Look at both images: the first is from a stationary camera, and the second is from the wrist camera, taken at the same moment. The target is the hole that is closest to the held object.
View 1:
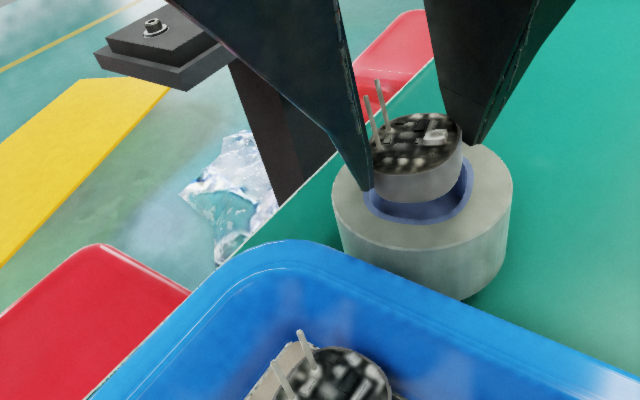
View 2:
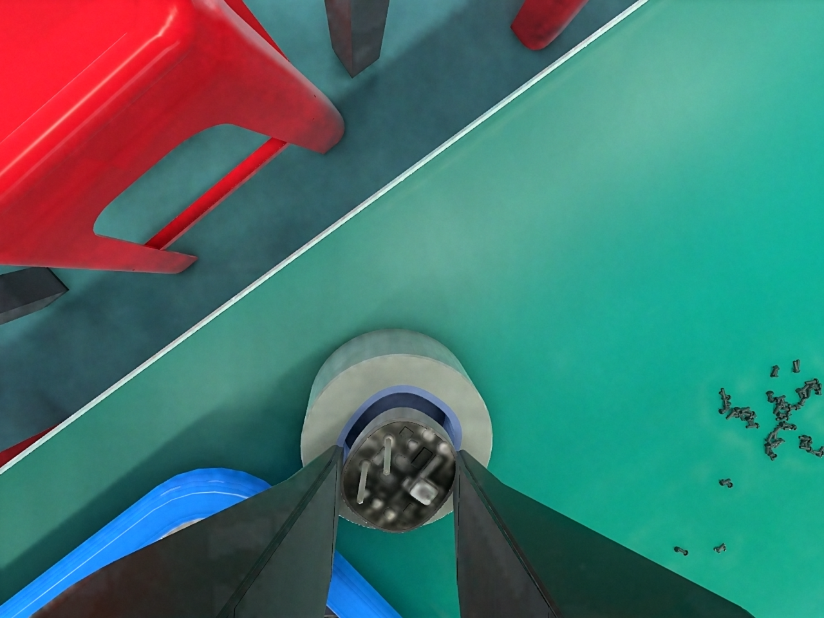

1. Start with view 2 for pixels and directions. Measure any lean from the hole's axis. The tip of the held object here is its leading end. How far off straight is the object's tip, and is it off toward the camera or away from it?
5°, away from the camera
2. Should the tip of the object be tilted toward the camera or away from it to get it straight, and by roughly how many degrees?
Toward the camera, 5°
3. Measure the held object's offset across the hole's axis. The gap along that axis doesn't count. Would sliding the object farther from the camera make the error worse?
Yes
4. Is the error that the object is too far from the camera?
Yes
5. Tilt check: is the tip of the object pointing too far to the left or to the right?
right
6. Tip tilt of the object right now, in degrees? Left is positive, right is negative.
-4°
